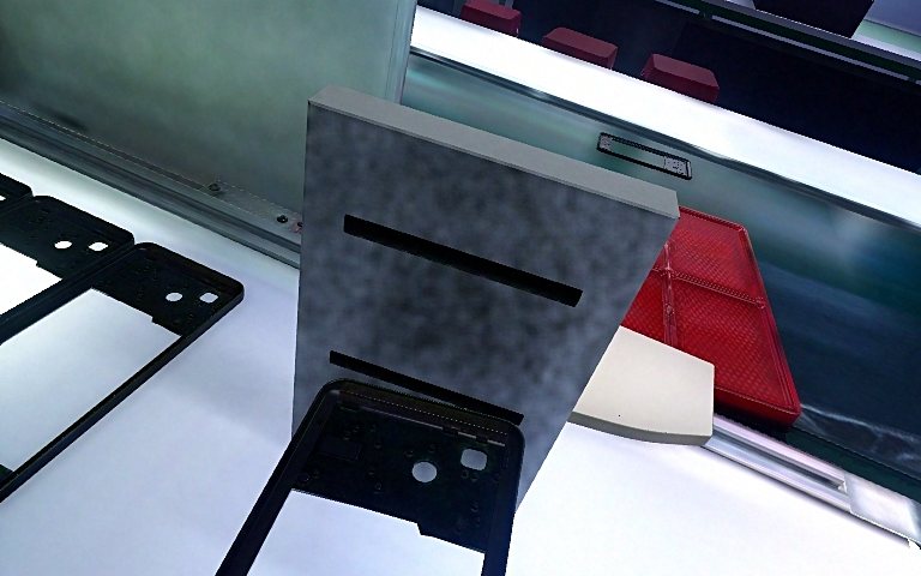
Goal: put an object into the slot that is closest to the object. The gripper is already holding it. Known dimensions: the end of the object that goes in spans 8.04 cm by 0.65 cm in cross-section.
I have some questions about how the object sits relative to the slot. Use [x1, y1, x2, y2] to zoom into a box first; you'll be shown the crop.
[280, 226, 630, 576]
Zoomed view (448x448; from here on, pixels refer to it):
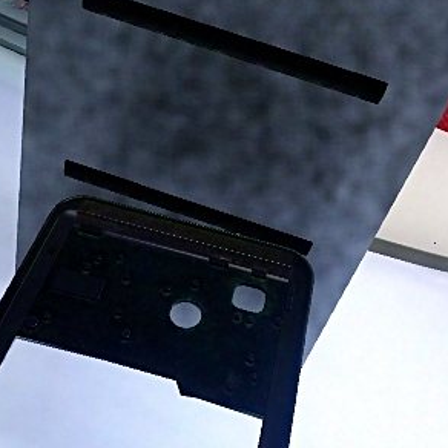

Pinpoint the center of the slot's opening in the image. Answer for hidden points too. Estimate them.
[186, 208]

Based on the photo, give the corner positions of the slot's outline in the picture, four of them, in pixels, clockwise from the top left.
[65, 159], [313, 242], [306, 256], [63, 175]

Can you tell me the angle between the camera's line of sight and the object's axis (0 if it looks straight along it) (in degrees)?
51

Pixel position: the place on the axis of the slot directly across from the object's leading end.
[180, 224]

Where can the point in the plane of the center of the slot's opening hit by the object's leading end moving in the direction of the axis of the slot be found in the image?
[193, 211]

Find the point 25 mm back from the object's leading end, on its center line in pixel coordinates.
[164, 294]

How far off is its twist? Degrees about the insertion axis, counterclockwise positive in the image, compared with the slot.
+5

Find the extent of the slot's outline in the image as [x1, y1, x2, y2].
[63, 159, 313, 256]

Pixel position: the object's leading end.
[187, 227]
